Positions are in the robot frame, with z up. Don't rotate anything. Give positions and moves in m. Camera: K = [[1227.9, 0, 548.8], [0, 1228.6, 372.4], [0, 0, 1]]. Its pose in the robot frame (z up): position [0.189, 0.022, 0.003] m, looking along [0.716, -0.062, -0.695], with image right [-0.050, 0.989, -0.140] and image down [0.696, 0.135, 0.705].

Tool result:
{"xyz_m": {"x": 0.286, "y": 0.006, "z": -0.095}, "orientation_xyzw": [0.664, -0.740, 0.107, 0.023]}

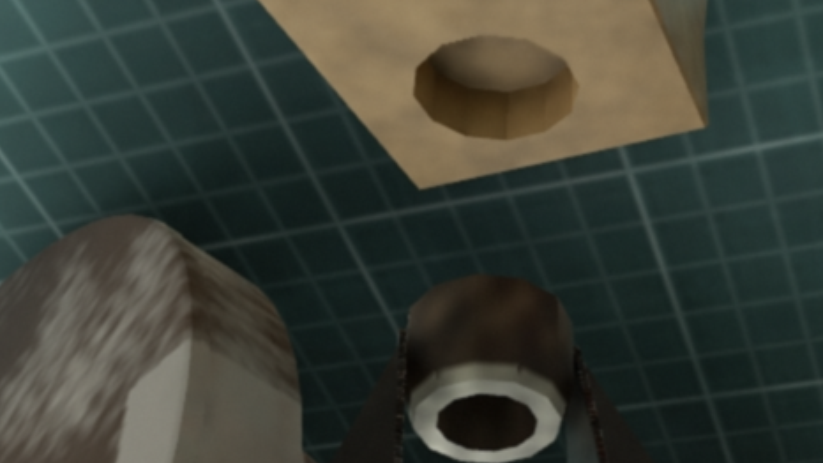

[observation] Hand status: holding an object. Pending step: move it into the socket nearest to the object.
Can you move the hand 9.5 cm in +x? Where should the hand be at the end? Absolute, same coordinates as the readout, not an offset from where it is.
{"x": 0.381, "y": 0.006, "z": -0.095}

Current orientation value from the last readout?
[0.664, -0.740, 0.107, 0.023]
